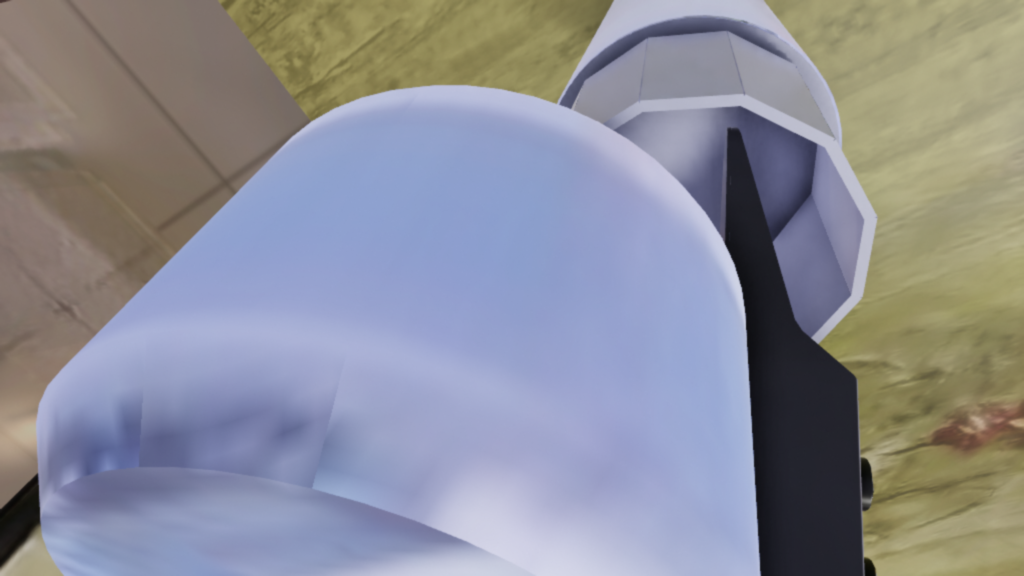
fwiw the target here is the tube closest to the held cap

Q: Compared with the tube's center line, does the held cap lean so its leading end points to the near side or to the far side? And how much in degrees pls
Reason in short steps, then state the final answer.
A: Leading end at (487, 311)
20 mm back along its center line: (427, 470)
If it were straight, that would be at (430, 453)
The difference has a component of 19.4 px to the far side
At about 8.11 px/mm, that's 19.4 / 8.11 = 2.4 mm
Its tail end leans asin(2.4 / 20) = 7° that way, so its leading end points to the near side
Answer: 7 deg to the near side

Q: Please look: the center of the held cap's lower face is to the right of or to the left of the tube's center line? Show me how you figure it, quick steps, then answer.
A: Leading end at (487, 311), tube at (688, 260)
Gap along the axis ≈ 24.4 mm
Pushed straight on, it lands at (528, 207)
Its miss has a component of 166.2 px left
Scale that way ≈ 7.44 px/mm
Offset = 166.2 / 7.44 = 22.3 mm
Answer: Left

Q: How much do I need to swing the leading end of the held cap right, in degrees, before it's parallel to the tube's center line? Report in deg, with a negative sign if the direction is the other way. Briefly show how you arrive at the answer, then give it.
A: Leading end at (487, 311)
20 mm back along its center line: (427, 470)
If it were straight, that would be at (430, 453)
The difference has a component of 3.8 px left
At about 11.93 px/mm, that's 3.8 / 11.93 = 0.3 mm
Its tail end leans asin(0.3 / 20) = 1° that way, so its leading end points right
Answer: -1

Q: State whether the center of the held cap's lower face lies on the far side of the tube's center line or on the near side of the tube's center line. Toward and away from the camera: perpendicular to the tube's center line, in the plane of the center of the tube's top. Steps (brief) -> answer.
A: Leading end at (487, 311), tube at (688, 260)
Gap along the axis ≈ 24.4 mm
Pushed straight on, it lands at (528, 207)
Its miss has a component of 28.0 px to the near side
Scale that way ≈ 6.48 px/mm
Offset = 28.0 / 6.48 = 4.3 mm
Answer: Near side
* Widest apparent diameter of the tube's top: 351 px
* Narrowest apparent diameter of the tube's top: 290 px
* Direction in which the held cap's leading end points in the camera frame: [0.22, -0.64, 0.73]
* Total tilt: 7 deg
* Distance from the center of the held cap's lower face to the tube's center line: 22.8 mm
